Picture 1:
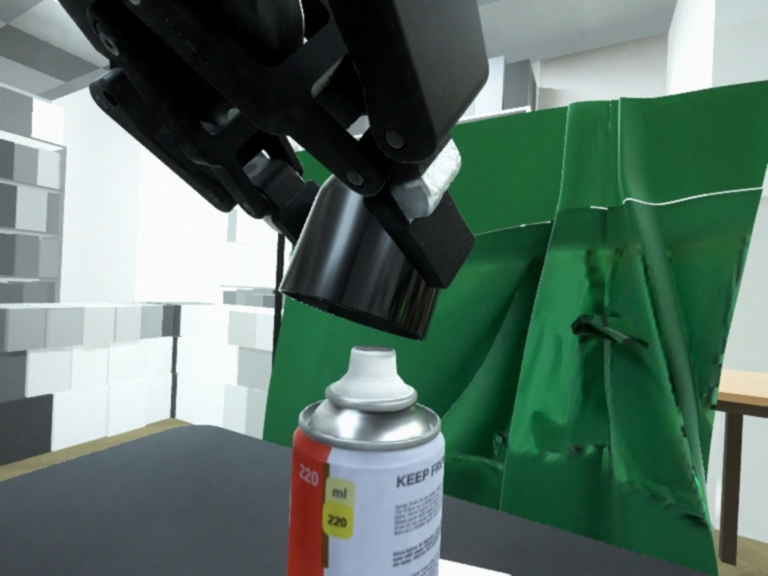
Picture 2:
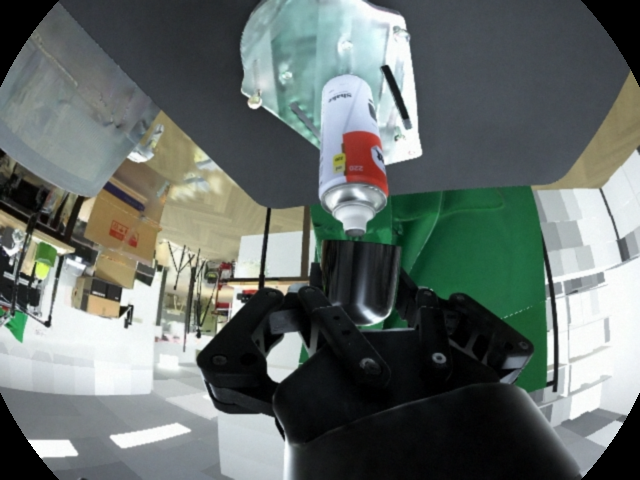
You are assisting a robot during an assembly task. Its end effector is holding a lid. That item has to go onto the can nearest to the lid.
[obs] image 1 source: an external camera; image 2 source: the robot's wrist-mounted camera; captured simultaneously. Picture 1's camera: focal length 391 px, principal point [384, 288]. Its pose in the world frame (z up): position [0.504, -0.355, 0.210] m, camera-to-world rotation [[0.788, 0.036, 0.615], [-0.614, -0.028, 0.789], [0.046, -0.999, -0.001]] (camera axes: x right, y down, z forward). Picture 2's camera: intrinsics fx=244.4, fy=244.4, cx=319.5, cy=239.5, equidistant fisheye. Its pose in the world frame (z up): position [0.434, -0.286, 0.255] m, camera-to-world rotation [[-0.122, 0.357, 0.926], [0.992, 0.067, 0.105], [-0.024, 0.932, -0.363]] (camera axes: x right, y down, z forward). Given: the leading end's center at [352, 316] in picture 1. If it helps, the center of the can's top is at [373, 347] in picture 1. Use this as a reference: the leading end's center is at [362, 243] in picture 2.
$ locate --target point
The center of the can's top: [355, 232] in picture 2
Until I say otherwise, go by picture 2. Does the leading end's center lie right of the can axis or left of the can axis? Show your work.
Leading end at [362, 243], can at [355, 232]
Gap along the axis ≈ 10.9 mm
Pushed straight on, it lands at [361, 228]
Its miss has a component of 6.7 px right
Scale that way ≈ 1.44 px/mm
Offset = 6.7 / 1.44 = 4.7 mm
=> Right
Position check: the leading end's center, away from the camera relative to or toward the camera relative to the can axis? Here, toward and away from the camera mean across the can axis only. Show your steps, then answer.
Picture 2: leading end at [362, 243], can at [355, 232]
Picture 1: leading end at [352, 316], can at [373, 347]
Let g be the gap along the axis, d the offset away from picture 2's camera, and s the offset to the right in picture 2
s ≈ 4.6 mm
In picture 2 it looks 7.4 mm out along the axis: 0.92 g + 0.39 d - 0.01 s = 7.4
In picture 1 it looks -7.8 mm across the axis (right is positive): 0.6 d - 0.8 s = -7.8
Solving: g = 11.0 mm, d = -6.9 mm
=> Toward
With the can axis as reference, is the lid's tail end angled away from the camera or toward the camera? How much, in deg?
Away, 17°
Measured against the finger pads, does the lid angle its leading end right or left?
Right
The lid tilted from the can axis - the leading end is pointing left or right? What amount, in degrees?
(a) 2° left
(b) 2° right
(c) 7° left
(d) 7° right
d
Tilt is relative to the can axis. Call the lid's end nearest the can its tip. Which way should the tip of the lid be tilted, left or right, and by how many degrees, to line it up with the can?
Left, 7 degrees
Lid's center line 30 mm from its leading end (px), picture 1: [380, 238]
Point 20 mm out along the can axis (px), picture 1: [376, 291]
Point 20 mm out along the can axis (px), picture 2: [355, 260]
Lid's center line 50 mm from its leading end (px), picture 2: [354, 318]
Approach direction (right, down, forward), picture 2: [0.02, -0.93, 0.36]
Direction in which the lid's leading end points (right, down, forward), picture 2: [0.10, -0.99, 0.05]
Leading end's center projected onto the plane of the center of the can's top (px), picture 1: [351, 348]
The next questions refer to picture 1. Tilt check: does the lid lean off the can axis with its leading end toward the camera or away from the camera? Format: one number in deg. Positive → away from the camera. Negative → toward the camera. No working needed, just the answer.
-9
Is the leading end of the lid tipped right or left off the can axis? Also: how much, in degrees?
Left, 16°
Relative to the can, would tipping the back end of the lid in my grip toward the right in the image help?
No
